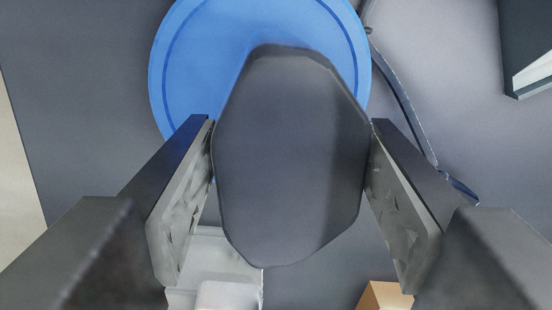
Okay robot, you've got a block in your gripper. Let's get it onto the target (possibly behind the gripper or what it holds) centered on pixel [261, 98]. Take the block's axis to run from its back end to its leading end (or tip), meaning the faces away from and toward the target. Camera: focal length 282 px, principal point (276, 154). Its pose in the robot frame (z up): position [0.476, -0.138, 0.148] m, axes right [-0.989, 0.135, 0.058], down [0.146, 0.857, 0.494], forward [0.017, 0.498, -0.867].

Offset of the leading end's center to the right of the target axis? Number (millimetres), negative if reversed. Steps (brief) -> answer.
Leading end at (279, 119), target at (261, 98)
Gap along the axis ≈ 25.7 mm
Pushed straight on, it lands at (275, 96)
Its miss has a component of 14.3 px to the right
Scale that way ≈ 2.34 px/mm
Offset = 14.3 / 2.34 = 6.1 mm
Answer: 6.1
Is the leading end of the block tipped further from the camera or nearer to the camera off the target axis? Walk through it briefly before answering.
If it were straight, the block would be seen about 23° from end-on
It's seen about 20° from end-on
Its back end leans 23 - 20 = 3° nearer to the camera, so its leading end points further from the camera
Answer: further
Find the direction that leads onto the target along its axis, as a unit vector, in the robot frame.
[0.00, 0.00, -1.00]
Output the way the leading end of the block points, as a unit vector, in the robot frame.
[0.01, 0.05, -1.00]
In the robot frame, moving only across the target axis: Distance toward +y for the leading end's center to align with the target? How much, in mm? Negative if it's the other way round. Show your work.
Move to the right ≈ -6.1 mm, along [-1.00, 0.05, 0.00]
Move further from the camera ≈ 0.1 mm, along [0.05, 1.00, 0.00]
y: -6.1 × 0.05 + 0.1 × 1.0 = -0.2 mm
Answer: -0.2
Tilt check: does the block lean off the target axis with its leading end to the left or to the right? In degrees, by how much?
left, 1°
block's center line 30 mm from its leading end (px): (288, 159)
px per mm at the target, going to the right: 2.3
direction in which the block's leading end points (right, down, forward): [-0.07, -0.45, 0.89]
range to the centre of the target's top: 12.3 cm
